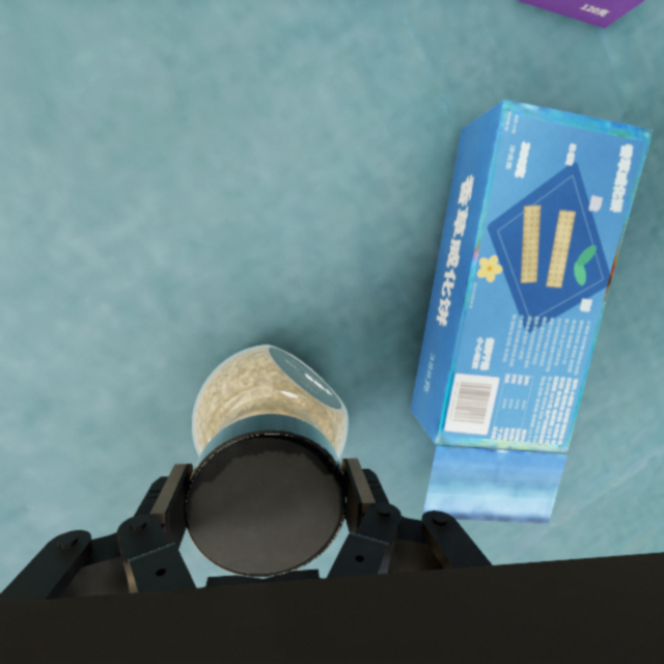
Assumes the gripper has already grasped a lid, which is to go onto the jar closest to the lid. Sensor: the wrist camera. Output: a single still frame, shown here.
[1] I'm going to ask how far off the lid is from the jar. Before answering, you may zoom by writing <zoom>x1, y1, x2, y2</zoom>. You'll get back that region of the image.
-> <zoom>140, 310, 420, 590</zoom>
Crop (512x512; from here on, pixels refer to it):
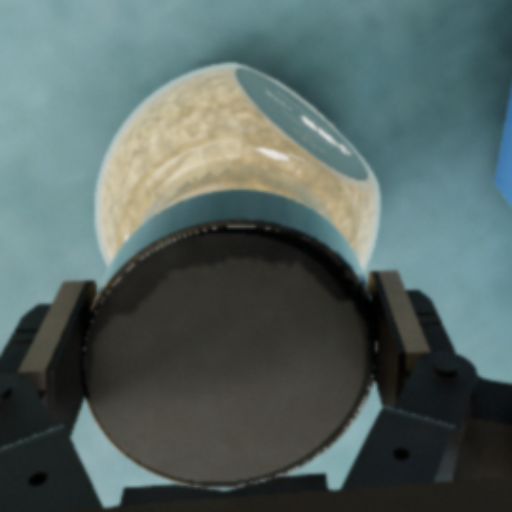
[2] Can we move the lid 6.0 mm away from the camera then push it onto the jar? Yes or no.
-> Yes. It's already straight, so go ahead.
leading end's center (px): (235,314)
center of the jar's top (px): (236,283)
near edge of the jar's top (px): (242,180)
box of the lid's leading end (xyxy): [97, 188, 367, 433]
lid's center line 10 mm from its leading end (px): (234,338)
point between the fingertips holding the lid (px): (235,311)
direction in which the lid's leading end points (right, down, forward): [-0.13, -0.18, 0.97]
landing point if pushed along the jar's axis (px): (239,264)
